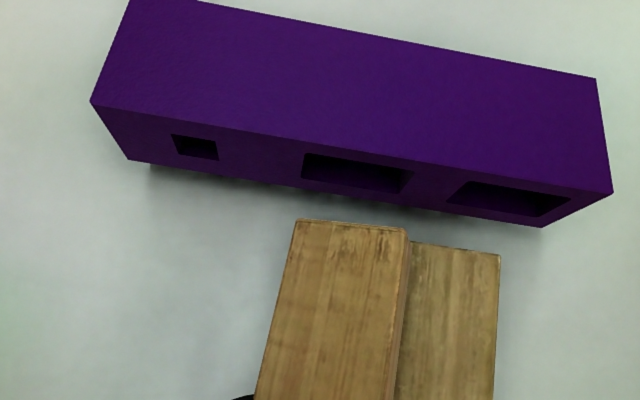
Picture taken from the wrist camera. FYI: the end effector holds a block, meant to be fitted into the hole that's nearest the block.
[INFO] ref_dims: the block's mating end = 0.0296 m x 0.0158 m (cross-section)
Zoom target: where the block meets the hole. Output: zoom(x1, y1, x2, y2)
zoom(190, 60, 530, 400)
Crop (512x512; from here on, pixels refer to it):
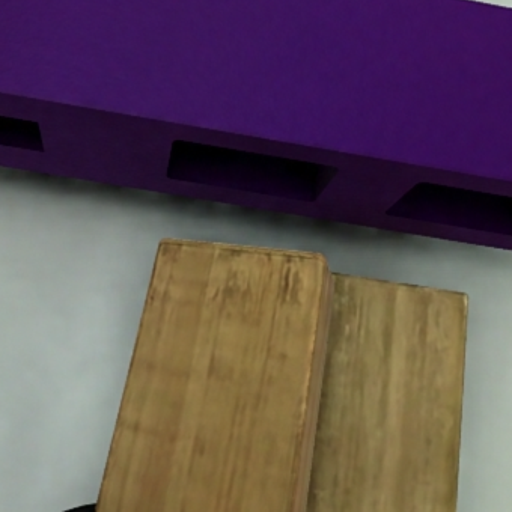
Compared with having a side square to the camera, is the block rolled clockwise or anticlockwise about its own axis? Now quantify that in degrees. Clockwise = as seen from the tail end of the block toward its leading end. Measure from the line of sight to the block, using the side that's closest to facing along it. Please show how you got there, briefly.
Across its leading end, its midline runs from [172, 250] to [332, 267]
Square to the camera, that would run from [168, 243] to [331, 274]
So it's rolled about 15° anticlockwise
So: anticlockwise, 15°
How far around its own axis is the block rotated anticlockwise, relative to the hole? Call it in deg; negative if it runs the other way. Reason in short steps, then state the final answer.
Across its leading end, its midline runs from [172, 250] to [332, 267]
Matched to the hole, that would run from [168, 239] to [328, 277]
So it's rolled about 24° anticlockwise
So: 24
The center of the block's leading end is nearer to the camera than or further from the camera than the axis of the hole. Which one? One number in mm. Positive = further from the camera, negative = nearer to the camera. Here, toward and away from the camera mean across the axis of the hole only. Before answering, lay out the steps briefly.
Leading end at [248, 258], hole at [248, 173]
Gap along the axis ≈ 16.7 mm
Pushed straight in, it lands at [256, 174]
Its miss has a component of 1.1 px further from the camera
Scale that way ≈ 2.32 px/mm
Offset = 1.1 / 2.32 = 0.5 mm
So: 0.5
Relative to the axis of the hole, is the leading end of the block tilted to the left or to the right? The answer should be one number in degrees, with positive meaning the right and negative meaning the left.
5
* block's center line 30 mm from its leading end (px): [216, 432]
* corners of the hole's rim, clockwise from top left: [173, 138], [341, 167], [313, 202], [165, 177]
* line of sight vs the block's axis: 73°
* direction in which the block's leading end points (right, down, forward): [0.20, -0.91, 0.35]
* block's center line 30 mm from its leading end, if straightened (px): [231, 434]
